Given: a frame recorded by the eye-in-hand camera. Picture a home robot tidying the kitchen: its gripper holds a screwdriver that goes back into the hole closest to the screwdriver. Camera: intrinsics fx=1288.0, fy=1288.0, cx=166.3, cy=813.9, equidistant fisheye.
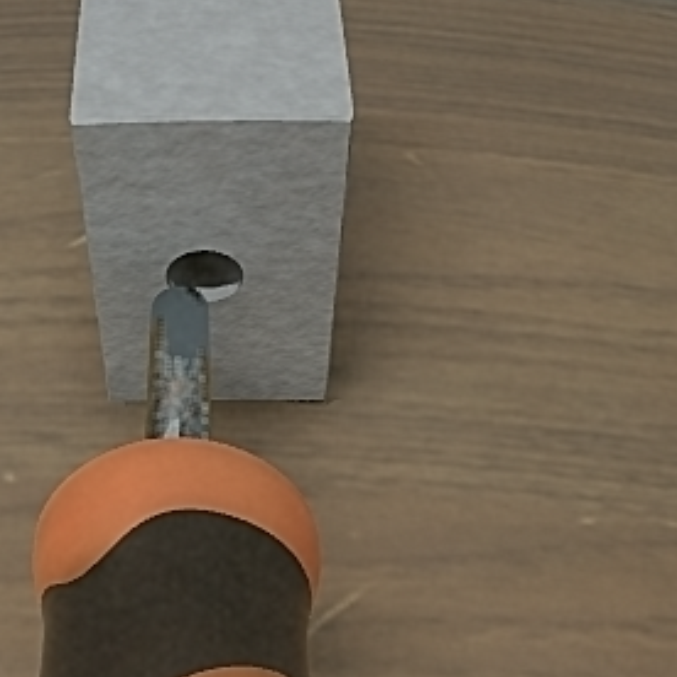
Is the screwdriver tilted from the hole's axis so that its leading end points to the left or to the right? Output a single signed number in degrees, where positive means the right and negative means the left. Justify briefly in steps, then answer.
Leading end at x=180, y=309
50 mm back along its center line: x=177, y=545
If it were straight, that would be at x=177, y=615
The difference has a component of 0.9 px to the right
At about 8.37 px/mm, that's 0.9 / 8.37 = 0.1 mm
Its tail end leans asin(0.1 / 50) = 0° that way
Answer: 0
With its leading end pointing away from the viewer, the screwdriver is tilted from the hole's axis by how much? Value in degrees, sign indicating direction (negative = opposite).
+16
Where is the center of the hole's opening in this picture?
x=204, y=276
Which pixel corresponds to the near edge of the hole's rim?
x=204, y=250
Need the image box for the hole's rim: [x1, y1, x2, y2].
[165, 250, 243, 301]
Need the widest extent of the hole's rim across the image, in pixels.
78
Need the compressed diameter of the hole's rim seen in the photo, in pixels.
51
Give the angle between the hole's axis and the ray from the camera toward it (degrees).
48
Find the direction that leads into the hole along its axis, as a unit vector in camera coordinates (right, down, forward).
[0.01, -0.95, 0.32]
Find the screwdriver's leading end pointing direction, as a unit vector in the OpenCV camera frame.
[0.01, -0.82, 0.57]
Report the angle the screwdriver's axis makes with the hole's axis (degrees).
16
